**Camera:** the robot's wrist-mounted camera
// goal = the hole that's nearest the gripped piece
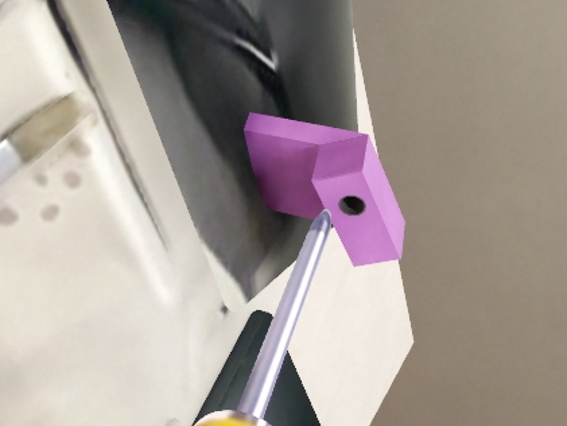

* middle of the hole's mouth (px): (352, 205)
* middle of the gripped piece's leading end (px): (326, 212)
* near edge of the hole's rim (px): (354, 196)
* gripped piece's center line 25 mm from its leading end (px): (305, 266)
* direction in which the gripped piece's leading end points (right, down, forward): [0.17, -0.52, 0.83]
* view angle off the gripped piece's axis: 35 degrees
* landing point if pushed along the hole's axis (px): (327, 208)
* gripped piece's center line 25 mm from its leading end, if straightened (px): (313, 279)

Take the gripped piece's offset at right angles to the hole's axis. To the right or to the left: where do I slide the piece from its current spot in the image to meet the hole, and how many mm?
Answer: To the right, 6.4 mm

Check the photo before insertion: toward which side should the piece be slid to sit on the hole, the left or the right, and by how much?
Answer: The right, 6.4 mm

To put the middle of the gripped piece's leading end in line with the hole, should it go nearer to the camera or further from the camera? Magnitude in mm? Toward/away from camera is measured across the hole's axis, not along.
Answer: 2.6 mm nearer

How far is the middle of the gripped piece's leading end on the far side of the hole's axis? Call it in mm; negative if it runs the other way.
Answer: 2.6

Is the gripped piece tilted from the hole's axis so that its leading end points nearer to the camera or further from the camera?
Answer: further

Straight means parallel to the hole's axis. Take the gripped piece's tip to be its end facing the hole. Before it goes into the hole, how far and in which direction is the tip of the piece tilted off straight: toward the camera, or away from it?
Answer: 9° away from the camera

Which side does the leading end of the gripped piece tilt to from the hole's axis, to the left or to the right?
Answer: right

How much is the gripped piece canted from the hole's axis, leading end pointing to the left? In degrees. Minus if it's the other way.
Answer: -5
